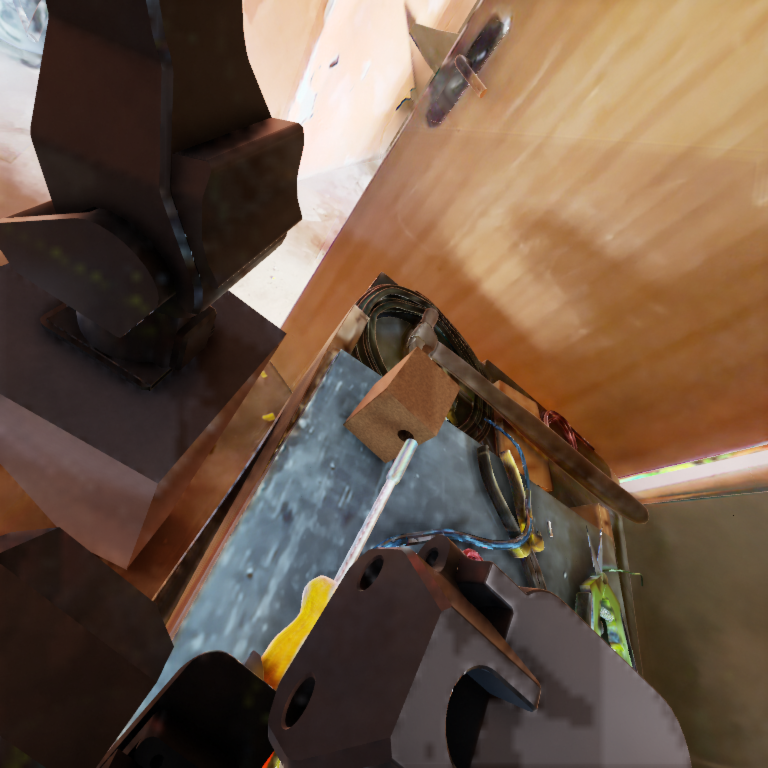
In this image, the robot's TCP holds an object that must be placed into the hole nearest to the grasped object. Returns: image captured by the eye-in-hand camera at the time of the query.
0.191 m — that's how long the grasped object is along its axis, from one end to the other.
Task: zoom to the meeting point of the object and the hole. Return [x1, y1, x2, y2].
[370, 420, 470, 520]
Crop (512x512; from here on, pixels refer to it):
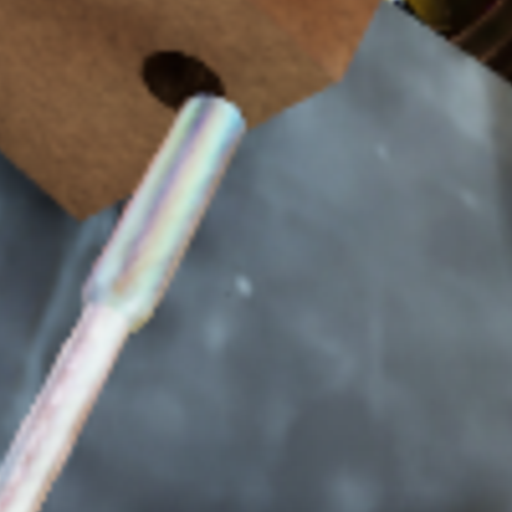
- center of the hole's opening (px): (182, 82)
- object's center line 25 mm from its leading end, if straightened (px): (136, 258)
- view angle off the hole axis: 52 degrees
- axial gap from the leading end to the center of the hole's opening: 7.1 mm
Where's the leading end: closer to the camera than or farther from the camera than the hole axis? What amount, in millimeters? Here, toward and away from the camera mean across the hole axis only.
6.6 mm closer
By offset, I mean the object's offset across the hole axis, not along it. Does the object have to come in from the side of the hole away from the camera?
No
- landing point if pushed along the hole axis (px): (235, 79)
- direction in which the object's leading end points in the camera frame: [0.44, -0.58, 0.68]
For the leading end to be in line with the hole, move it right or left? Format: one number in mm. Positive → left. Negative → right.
6.0
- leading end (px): (215, 116)
